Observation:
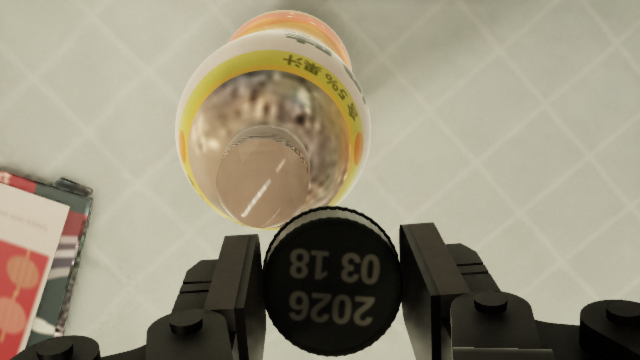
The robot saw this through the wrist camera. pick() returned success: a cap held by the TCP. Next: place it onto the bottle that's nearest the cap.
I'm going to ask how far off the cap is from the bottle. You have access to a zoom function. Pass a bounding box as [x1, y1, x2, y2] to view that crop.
[140, 30, 470, 360]
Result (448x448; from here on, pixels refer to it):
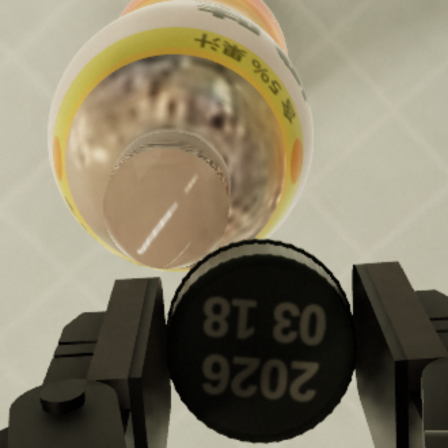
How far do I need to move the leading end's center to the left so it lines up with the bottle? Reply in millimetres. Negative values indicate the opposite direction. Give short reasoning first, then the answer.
Leading end at (259, 330), bottle at (165, 210)
Gap along the axis ≈ 38.5 mm
Pushed straight on, it lands at (254, 254)
Its miss has a component of 90.7 px to the right
Scale that way ≈ 5.04 px/mm
Offset = 90.7 / 5.04 = 18.0 mm
Answer: +18.0
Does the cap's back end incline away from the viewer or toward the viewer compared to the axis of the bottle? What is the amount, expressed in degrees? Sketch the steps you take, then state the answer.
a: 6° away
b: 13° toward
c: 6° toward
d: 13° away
If it were straight, the cap would be seen about 23° from end-on
It's seen about 10° from end-on
Its back end leans 23 - 10 = 13° toward the viewer, so its leading end points away from the viewer
Answer: b
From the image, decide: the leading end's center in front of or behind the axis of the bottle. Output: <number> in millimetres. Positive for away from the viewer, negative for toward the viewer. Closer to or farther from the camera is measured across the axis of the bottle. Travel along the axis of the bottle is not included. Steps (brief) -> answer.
Leading end at (259, 330), bottle at (165, 210)
Gap along the axis ≈ 38.5 mm
Pushed straight on, it lands at (254, 254)
Its miss has a component of 39.0 px away from the viewer
Scale that way ≈ 4.79 px/mm
Offset = 39.0 / 4.79 = 8.1 mm
Answer: +8.1
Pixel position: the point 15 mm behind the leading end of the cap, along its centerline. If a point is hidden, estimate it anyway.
(262, 347)
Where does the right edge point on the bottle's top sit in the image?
(229, 213)
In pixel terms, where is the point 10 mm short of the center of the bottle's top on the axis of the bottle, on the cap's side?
(162, 225)
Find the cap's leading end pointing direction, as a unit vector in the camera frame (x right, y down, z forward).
[-0.01, -0.05, 1.00]
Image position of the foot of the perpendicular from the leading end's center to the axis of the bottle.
(151, 278)
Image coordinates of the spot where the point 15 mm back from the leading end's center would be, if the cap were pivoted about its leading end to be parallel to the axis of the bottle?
(262, 370)
